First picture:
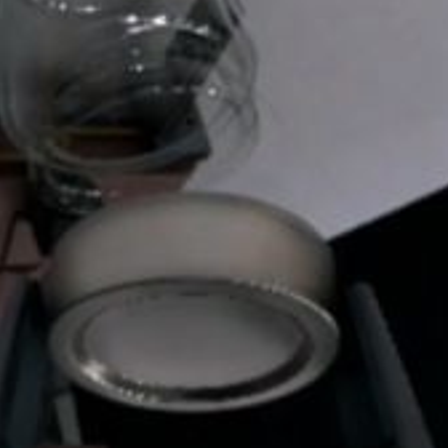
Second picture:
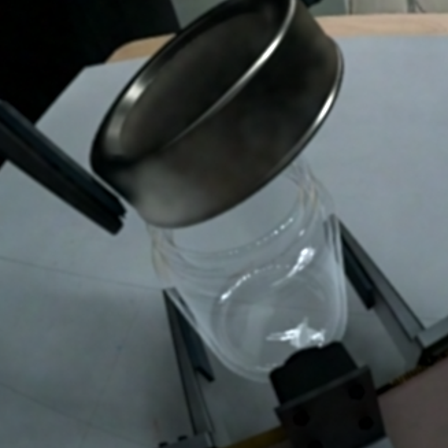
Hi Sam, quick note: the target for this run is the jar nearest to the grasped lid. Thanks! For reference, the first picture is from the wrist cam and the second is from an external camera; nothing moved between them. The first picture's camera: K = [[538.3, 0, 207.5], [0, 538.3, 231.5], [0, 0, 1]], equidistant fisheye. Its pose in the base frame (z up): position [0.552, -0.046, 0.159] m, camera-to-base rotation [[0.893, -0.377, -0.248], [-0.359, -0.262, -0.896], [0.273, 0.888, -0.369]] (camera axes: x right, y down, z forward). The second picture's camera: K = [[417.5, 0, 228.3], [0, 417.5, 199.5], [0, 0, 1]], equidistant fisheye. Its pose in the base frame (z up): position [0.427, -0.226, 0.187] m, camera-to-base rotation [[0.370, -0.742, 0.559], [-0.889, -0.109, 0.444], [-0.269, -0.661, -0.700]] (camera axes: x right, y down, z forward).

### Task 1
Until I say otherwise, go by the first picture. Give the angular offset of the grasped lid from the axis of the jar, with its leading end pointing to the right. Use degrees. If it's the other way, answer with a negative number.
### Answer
+13
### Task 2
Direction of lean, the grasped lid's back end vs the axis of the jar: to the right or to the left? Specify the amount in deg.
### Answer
13° left
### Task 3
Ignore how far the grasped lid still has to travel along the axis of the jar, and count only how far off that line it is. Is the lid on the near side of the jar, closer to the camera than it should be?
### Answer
No
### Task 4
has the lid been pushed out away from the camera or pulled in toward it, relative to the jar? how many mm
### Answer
pushed out away from the camera, 12.1 mm
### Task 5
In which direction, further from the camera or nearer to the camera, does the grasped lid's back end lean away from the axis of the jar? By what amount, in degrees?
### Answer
18° nearer
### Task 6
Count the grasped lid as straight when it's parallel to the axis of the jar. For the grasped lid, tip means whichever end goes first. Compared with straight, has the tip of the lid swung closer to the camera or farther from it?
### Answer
farther
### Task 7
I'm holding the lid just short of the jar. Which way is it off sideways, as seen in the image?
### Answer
Right.
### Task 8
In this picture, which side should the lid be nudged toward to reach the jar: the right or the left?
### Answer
It should be nudged toward the left.
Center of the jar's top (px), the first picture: [148, 163]
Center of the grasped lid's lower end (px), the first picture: [192, 288]
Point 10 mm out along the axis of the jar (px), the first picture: [157, 196]
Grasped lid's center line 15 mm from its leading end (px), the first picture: [192, 339]
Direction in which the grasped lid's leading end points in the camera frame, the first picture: [-0.02, -0.78, 0.63]
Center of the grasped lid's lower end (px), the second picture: [228, 118]
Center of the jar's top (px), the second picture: [223, 186]
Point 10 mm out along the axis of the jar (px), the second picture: [215, 165]
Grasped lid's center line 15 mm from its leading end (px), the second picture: [193, 82]
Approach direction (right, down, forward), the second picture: [0.27, 0.66, 0.70]
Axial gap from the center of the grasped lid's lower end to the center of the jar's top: 31.8 mm
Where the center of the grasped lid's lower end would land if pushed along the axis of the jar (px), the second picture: [253, 194]
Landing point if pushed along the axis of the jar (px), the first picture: [162, 182]
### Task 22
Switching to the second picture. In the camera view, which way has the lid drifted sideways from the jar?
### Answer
To the right
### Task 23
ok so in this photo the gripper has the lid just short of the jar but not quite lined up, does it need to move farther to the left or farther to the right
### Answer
farther to the left
